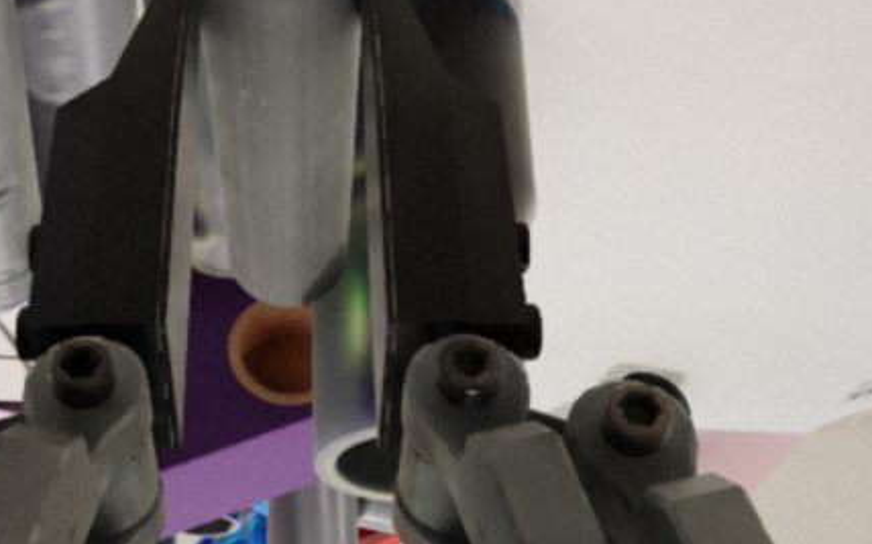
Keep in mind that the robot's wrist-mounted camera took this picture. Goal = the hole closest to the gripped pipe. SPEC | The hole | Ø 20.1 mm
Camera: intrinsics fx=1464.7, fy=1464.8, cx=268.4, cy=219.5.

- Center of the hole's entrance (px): [289, 348]
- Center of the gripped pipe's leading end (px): [287, 252]
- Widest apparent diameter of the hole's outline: 100 px
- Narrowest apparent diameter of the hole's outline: 89 px
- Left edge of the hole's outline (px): [239, 343]
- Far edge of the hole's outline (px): [293, 304]
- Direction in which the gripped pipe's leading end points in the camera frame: [0.02, 0.43, 0.90]
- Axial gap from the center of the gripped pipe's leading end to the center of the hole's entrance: 5.98 cm
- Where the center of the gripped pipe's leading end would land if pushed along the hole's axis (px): [274, 402]
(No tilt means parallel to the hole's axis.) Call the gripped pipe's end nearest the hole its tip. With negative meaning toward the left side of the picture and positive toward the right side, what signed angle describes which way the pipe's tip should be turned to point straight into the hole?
-3°
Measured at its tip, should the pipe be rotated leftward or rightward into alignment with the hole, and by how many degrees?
Leftward, 3°
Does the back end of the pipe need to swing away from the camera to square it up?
Yes
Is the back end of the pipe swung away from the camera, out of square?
No
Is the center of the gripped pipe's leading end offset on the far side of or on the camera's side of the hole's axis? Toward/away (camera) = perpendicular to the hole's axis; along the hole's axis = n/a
Camera's side
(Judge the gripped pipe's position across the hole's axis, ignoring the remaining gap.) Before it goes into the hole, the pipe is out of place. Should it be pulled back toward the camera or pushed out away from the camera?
Pushed out
